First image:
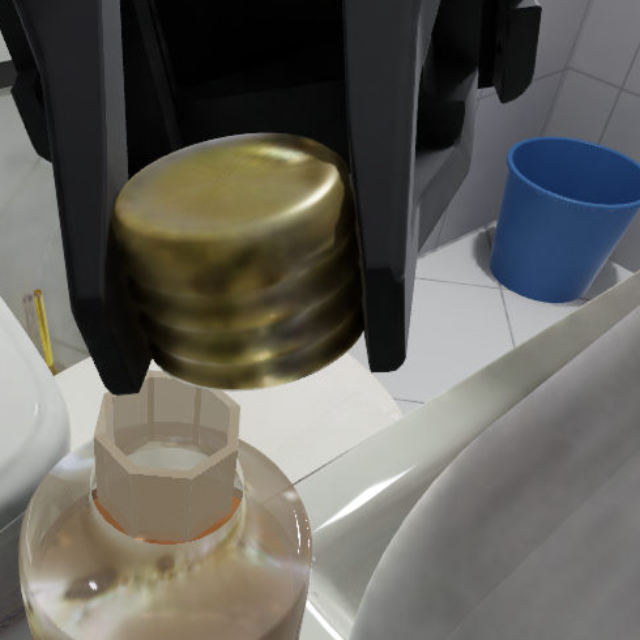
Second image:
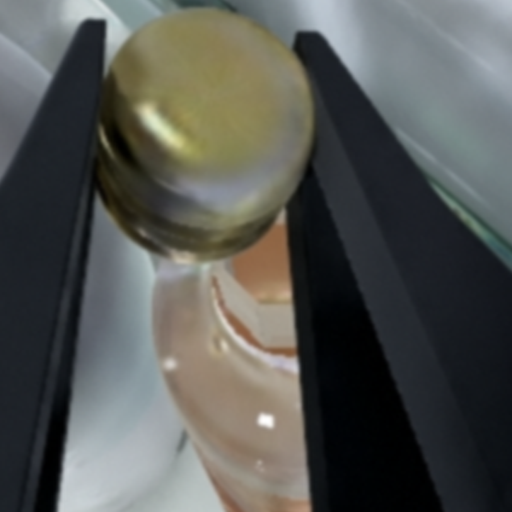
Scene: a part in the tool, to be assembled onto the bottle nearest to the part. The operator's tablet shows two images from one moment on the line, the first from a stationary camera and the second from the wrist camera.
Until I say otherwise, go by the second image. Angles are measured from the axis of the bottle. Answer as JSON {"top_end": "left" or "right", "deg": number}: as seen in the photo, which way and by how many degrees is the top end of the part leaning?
{"top_end": "right", "deg": 14}

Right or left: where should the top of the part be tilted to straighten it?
left

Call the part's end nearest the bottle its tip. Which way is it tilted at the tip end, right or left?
left

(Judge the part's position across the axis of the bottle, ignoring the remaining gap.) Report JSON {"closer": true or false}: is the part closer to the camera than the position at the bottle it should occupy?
{"closer": false}

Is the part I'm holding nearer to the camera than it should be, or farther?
It's farther than it should be.

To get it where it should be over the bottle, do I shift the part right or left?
right

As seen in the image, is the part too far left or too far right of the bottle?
Too far left

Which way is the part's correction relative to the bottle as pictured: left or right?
Right

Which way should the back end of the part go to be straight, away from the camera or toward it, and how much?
Away from the camera, 7 degrees.
